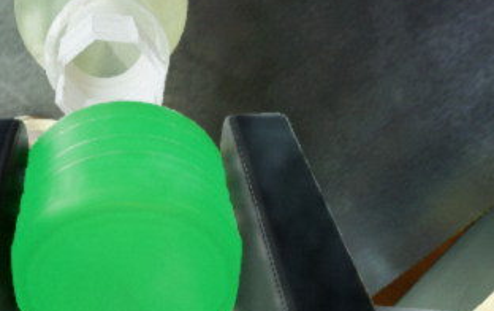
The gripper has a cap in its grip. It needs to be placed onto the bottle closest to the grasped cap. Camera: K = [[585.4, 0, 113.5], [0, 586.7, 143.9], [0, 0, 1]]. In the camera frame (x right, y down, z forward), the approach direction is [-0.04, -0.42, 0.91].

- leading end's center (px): (123, 179)
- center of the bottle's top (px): (110, 86)
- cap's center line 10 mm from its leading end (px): (125, 234)
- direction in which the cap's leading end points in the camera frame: [-0.01, -0.57, 0.82]
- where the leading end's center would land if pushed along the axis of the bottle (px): (112, 95)
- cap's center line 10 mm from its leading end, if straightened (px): (128, 222)

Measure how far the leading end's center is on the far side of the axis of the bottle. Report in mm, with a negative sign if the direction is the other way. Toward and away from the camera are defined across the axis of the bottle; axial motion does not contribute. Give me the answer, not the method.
1.7

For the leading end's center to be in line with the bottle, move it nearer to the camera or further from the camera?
nearer

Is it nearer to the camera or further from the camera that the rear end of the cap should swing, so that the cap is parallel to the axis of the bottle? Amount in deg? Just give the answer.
9.3° nearer

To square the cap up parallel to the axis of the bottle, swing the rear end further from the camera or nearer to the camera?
nearer
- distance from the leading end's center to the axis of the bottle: 1.7 mm
